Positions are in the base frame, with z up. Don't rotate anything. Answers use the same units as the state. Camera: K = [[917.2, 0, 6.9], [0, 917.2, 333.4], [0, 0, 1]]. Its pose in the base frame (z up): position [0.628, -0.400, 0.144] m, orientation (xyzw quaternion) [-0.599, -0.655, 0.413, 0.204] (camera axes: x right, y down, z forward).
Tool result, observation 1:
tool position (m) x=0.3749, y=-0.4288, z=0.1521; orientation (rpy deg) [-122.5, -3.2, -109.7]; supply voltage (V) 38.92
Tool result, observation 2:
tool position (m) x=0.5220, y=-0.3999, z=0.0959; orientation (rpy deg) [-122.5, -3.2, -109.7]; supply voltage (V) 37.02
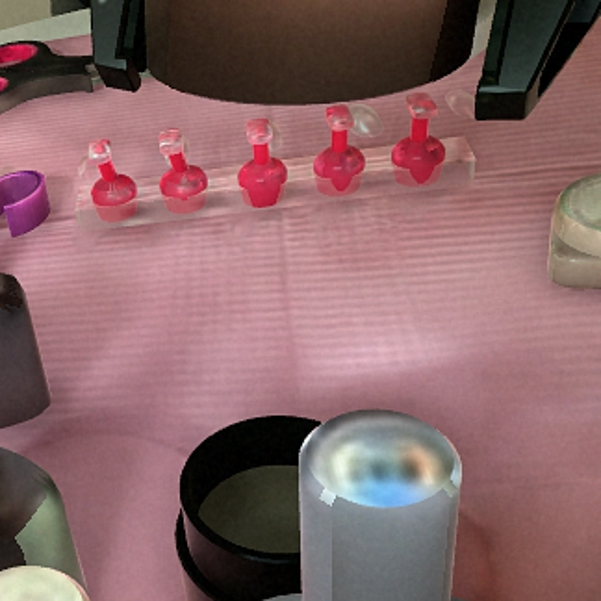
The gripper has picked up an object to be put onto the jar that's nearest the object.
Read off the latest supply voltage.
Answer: 37.02 V

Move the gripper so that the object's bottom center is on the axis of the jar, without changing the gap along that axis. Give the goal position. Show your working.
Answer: Now at x=0.5220, y=-0.3999, z=0.0959
Move by x=0.0024, y=-0.0067, z=0.0000
x: 0.5220 + 0.0024 = 0.5244
y: -0.3999 - 0.0067 = -0.4066
z: 0.0959 + 0.0000 = 0.0959
So: x=0.5244, y=-0.4066, z=0.0959
